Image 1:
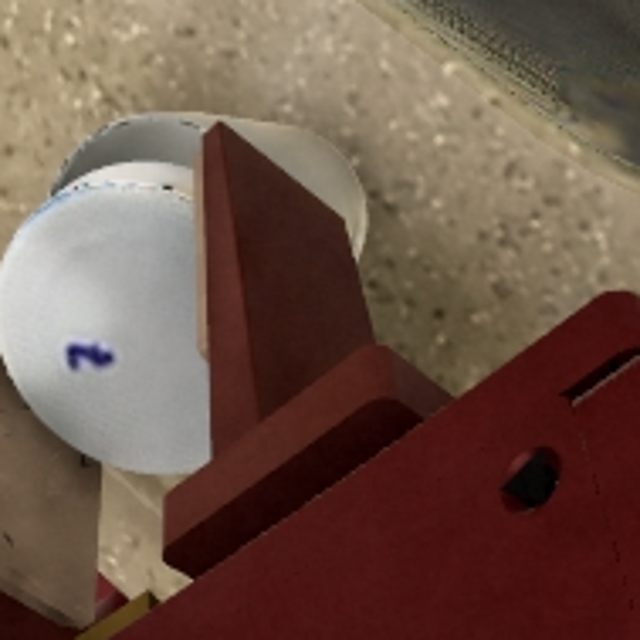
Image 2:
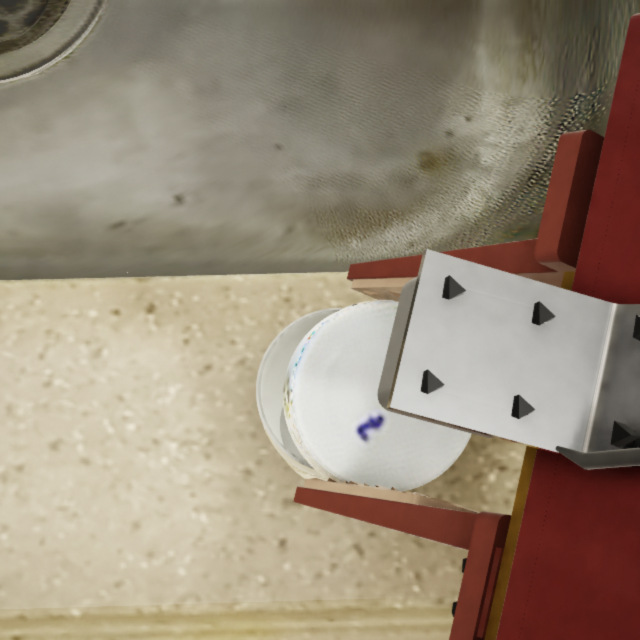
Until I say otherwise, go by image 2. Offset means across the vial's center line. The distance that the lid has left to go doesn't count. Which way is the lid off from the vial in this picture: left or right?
right

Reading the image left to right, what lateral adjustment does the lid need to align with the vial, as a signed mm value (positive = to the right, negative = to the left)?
-8 mm

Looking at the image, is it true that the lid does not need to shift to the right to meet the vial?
Yes

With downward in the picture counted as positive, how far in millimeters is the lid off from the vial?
+4 mm

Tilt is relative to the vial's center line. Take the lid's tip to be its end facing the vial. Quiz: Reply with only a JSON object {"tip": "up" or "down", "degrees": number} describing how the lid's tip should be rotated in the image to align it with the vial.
{"tip": "down", "degrees": 6}

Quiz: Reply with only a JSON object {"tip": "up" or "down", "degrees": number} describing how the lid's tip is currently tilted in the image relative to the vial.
{"tip": "up", "degrees": 6}

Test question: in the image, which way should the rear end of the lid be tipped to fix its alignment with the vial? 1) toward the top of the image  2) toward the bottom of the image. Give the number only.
1

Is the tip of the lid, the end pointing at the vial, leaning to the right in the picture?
No

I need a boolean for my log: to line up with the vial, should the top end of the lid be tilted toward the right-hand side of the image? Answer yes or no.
no
